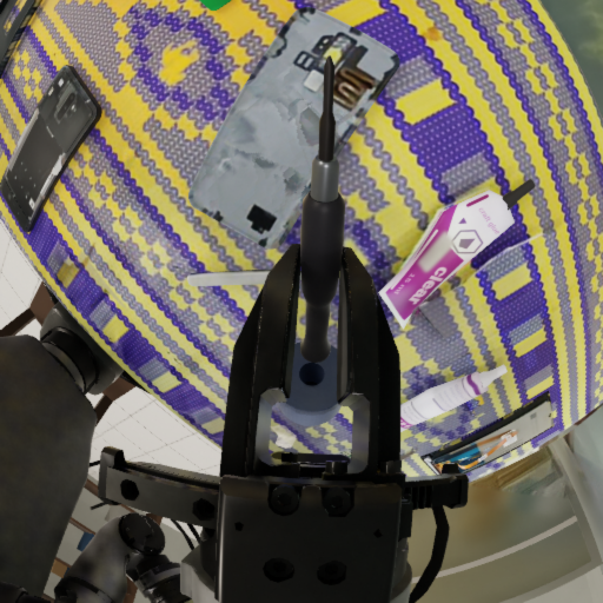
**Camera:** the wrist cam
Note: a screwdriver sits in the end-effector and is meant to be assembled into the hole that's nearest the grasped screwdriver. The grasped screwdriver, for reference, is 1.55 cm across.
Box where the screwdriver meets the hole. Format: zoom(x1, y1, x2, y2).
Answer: zoom(230, 260, 410, 440)
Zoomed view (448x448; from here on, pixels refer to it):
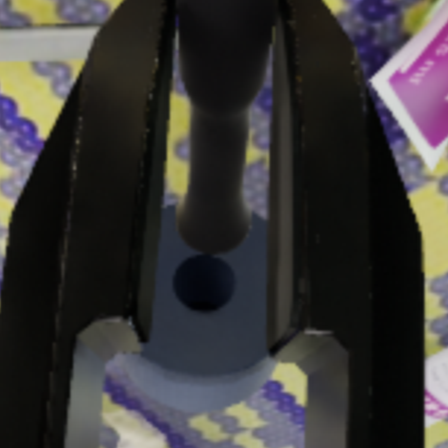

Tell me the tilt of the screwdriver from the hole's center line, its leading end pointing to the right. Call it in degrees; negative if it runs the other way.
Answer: 1

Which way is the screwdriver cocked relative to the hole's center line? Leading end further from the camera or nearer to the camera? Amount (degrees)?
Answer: 0°

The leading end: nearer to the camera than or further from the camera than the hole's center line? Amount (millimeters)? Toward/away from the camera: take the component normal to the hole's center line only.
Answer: 4.4 mm nearer

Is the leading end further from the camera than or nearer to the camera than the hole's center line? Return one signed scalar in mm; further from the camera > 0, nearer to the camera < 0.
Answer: -4.4
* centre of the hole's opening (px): [204, 282]
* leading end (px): [213, 222]
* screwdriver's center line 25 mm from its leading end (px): [217, 156]
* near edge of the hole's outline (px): [201, 311]
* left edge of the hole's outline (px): [172, 279]
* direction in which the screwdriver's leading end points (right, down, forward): [0.01, 0.61, 0.79]
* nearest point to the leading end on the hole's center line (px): [211, 203]
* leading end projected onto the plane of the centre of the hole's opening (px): [205, 298]
